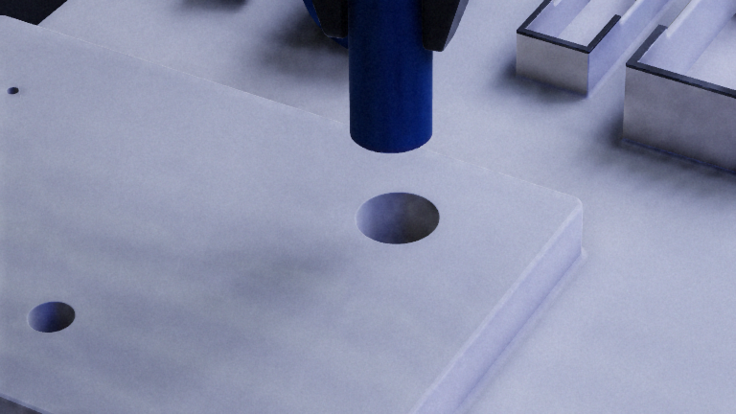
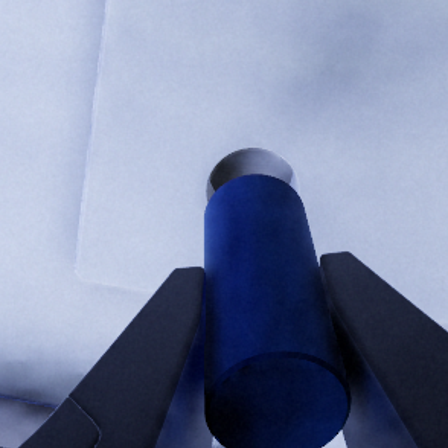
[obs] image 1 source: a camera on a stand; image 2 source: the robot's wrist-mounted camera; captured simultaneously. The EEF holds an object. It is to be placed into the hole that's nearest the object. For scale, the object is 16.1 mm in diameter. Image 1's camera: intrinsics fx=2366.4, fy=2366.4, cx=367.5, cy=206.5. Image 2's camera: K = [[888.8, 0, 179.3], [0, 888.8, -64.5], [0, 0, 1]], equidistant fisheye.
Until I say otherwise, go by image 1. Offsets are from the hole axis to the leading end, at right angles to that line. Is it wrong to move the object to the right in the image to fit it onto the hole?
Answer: No
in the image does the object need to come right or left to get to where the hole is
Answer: right
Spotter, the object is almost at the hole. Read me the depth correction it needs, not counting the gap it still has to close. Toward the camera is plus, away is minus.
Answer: -3.0 mm
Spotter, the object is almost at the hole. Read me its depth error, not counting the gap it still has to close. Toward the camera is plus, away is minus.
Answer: +3.0 mm
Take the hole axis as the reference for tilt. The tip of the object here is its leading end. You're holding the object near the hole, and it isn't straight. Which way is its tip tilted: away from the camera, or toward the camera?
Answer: toward
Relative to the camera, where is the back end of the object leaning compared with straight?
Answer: Away from the camera
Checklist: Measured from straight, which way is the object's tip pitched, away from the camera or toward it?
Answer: The tip is pitched 6° toward the camera.
